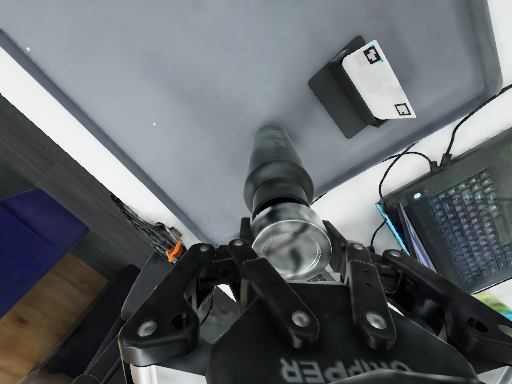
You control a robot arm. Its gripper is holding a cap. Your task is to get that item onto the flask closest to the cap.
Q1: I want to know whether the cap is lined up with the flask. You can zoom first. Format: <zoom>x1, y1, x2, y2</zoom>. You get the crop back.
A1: <zoom>240, 170, 360, 290</zoom>
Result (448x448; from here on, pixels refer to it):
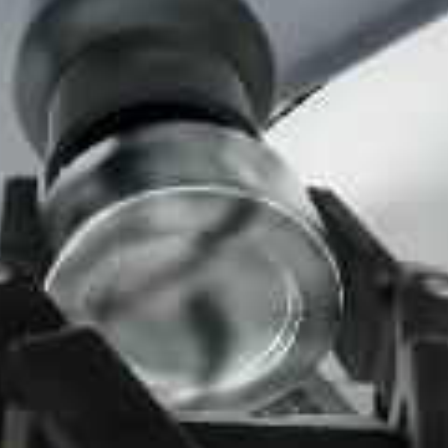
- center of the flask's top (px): (158, 188)
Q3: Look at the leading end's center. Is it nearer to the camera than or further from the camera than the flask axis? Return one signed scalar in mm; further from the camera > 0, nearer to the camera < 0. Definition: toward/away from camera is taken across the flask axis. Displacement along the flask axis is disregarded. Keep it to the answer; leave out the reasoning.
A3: 4.5
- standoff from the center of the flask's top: 12.6 mm
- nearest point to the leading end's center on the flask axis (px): (163, 224)
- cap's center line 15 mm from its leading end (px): (183, 291)
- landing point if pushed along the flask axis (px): (165, 204)
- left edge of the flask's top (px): (46, 204)
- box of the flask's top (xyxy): [44, 87, 272, 276]
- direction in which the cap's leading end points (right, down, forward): [-0.02, -0.45, 0.89]
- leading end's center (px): (171, 241)
